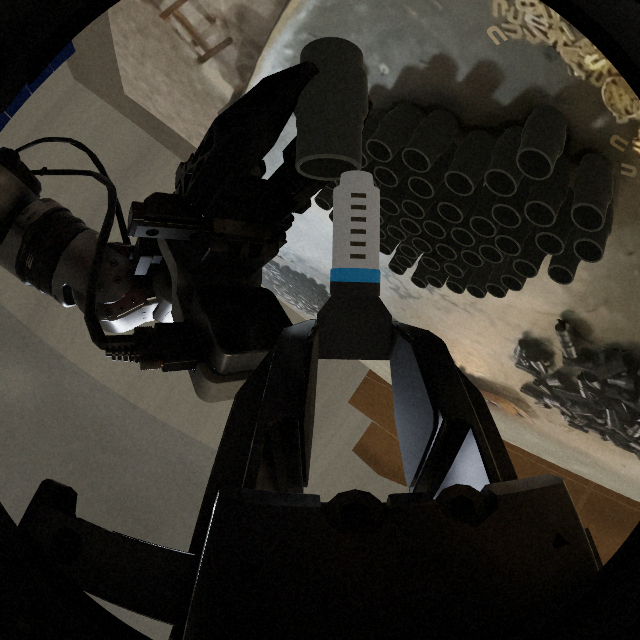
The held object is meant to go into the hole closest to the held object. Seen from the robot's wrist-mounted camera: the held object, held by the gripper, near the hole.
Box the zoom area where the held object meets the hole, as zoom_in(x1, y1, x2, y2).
zoom_in(260, 90, 490, 320)
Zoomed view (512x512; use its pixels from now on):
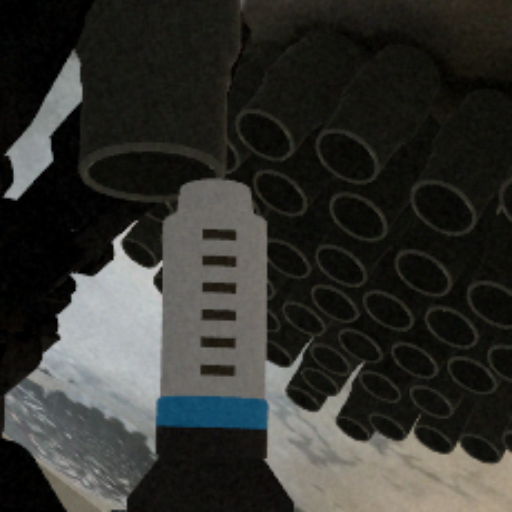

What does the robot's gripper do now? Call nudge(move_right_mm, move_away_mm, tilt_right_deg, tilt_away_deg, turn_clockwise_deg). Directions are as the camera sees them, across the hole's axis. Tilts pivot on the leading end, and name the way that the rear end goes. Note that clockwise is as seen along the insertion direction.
nudge(-9.1, 0.2, -1, -4, 0)
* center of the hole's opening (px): (151, 177)
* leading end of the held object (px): (215, 190)
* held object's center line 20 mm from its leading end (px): (214, 326)
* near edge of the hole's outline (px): (149, 150)
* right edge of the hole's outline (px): (216, 179)
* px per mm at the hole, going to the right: 7.0
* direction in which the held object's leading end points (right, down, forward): [0.02, -0.99, -0.12]
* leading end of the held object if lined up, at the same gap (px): (151, 189)
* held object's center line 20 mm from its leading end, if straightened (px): (213, 325)
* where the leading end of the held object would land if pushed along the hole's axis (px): (215, 178)
